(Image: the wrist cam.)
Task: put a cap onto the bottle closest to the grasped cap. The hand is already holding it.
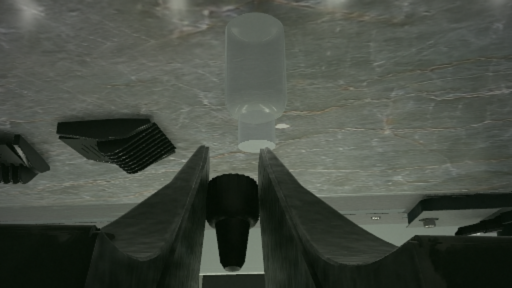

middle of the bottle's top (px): [256, 146]
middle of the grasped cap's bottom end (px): [232, 185]
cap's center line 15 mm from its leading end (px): [232, 232]
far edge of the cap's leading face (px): [233, 197]
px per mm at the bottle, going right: 3.2
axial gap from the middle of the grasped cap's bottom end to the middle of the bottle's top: 13.0 mm
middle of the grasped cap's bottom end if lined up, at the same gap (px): [257, 186]
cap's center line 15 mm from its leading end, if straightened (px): [232, 236]
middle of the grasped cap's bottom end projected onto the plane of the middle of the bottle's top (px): [232, 145]

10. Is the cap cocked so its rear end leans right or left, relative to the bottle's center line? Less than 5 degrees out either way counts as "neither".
neither

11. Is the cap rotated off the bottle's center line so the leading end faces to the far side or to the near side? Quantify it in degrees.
13 degrees to the far side

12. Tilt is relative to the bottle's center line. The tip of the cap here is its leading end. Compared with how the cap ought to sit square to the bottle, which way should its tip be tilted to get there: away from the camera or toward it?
Toward it
